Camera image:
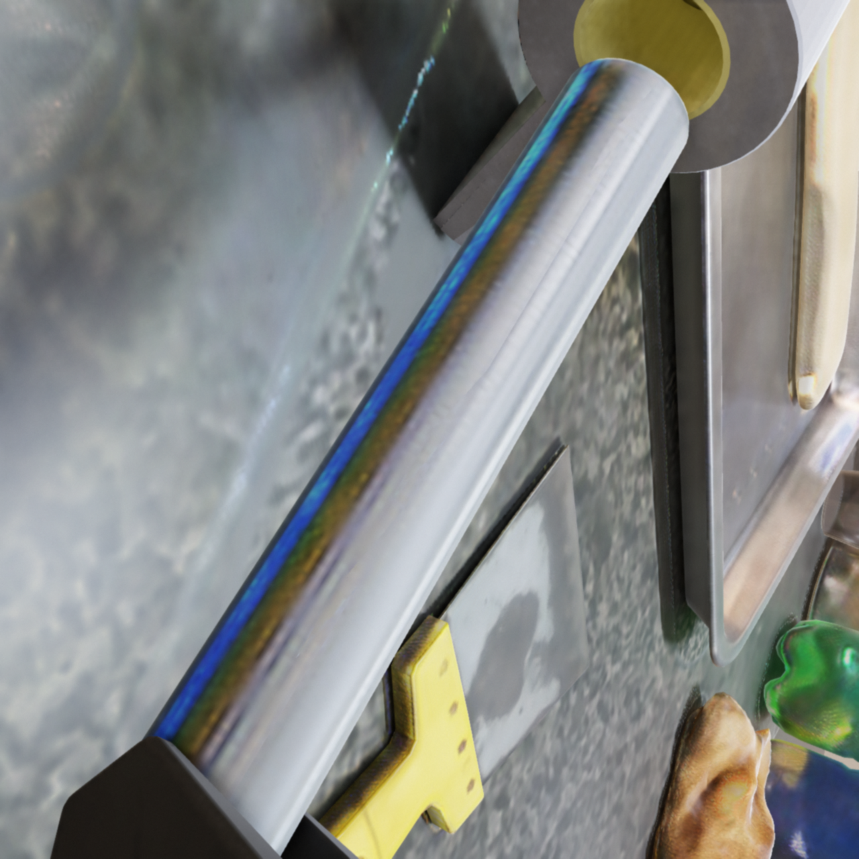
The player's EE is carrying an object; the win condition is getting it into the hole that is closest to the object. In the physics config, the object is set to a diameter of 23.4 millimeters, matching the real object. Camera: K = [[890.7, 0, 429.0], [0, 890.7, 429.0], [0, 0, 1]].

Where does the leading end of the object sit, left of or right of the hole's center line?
right
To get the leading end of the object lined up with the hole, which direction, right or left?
left
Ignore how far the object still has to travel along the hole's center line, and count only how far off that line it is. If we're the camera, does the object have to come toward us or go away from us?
away from us
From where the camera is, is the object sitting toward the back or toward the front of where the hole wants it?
front
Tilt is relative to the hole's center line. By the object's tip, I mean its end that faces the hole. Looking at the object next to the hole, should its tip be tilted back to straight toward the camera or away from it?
Its tip should be tilted back away from the camera.
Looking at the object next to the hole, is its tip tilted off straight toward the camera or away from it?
Its tip is tilted off toward the camera.
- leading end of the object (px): (627, 111)
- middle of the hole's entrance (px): (648, 54)
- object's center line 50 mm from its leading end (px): (492, 333)
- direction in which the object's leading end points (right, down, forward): [0.50, -0.81, 0.31]
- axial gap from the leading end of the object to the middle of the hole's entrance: 0.020 m
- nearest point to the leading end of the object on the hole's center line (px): (605, 118)
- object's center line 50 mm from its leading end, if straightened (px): (492, 314)
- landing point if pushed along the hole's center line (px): (670, 46)
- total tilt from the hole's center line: 6 degrees
